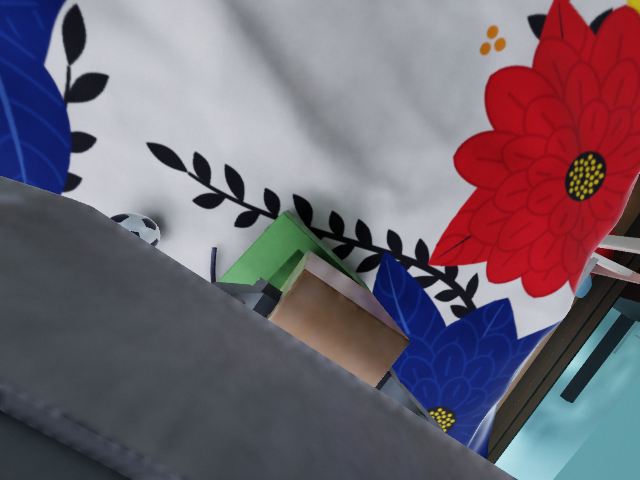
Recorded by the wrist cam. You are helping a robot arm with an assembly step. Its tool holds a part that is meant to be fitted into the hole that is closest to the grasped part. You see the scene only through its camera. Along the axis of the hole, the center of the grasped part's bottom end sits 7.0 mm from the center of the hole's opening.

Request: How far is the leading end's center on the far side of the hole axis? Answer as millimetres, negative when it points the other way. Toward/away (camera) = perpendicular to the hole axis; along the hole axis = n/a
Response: -4.1

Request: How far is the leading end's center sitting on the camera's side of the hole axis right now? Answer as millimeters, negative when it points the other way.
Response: +4.1

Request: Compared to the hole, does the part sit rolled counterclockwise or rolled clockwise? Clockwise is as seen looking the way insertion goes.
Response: counterclockwise

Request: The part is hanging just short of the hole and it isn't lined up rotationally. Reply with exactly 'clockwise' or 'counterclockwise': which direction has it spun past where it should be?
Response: counterclockwise

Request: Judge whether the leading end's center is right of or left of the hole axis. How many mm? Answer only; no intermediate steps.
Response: right, 13.6 mm

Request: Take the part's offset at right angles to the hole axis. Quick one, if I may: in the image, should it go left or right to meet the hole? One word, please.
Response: left

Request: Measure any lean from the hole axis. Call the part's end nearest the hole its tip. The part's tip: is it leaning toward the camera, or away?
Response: away

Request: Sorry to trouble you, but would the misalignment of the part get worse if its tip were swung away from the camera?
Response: Yes
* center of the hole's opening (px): (300, 304)
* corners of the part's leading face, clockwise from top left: (308, 249), (372, 294), (326, 355), (262, 313)
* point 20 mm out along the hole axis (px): (298, 319)
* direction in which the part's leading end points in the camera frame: [-0.03, -0.10, 1.00]
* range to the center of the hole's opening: 15.9 cm
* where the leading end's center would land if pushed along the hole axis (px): (317, 299)
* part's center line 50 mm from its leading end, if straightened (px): (322, 356)
